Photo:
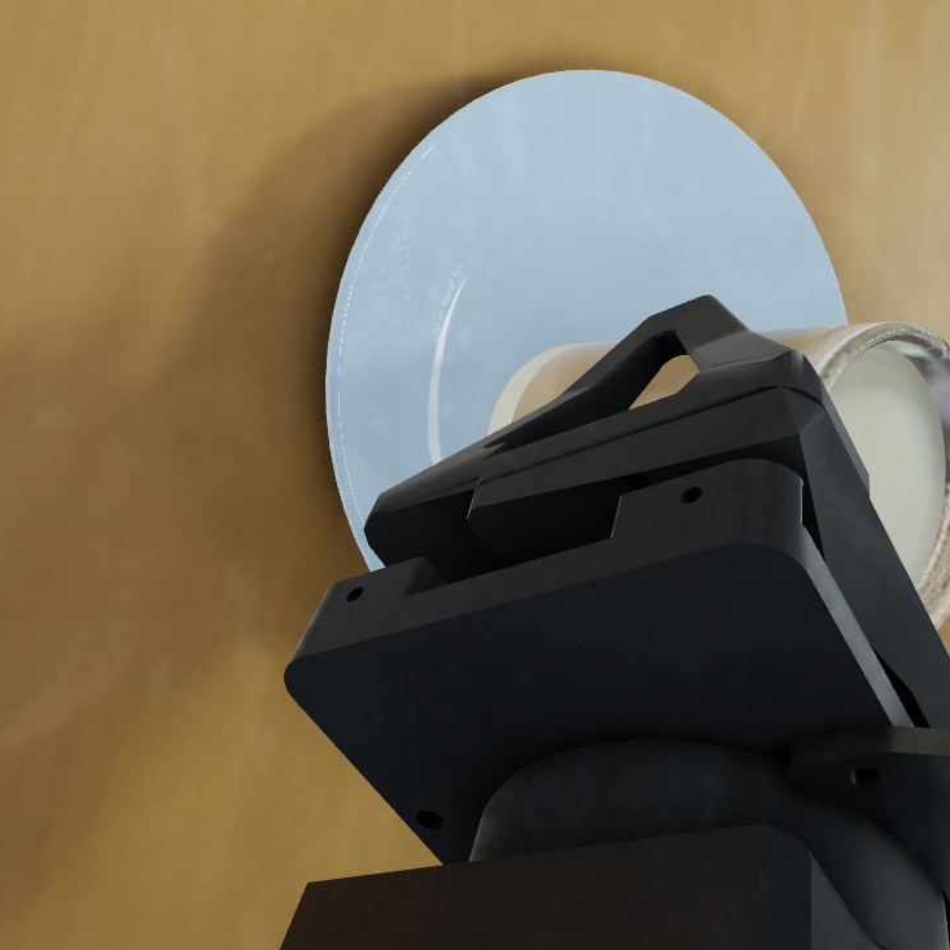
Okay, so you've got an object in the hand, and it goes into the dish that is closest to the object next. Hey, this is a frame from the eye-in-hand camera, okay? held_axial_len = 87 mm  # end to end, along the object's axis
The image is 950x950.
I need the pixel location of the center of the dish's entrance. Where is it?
x=635, y=392
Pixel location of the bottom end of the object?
x=566, y=447
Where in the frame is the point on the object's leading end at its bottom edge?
x=563, y=548
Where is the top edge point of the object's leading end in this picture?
x=569, y=346
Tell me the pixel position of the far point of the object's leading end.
x=641, y=444
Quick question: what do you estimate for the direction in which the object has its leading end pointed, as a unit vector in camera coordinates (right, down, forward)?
[-0.59, -0.05, 0.81]
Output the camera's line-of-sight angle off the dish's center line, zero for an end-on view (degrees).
38°
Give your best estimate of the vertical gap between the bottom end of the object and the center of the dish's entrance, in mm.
2.5 mm
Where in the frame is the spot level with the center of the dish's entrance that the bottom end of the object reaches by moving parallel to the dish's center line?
x=560, y=447
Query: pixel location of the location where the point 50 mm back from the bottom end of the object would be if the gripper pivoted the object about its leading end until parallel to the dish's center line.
x=715, y=451
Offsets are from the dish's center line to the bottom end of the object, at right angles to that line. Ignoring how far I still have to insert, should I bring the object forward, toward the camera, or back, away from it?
I should bring it back.
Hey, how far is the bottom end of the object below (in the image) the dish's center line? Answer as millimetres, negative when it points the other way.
12.8
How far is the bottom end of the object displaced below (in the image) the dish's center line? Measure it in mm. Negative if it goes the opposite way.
12.8
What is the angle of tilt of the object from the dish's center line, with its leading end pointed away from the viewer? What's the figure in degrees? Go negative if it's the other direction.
-5
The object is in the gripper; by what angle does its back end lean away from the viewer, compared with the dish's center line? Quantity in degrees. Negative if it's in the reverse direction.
5
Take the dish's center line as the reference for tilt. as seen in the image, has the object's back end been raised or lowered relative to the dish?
it's been lowered.
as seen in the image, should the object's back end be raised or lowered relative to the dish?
it should be raised.
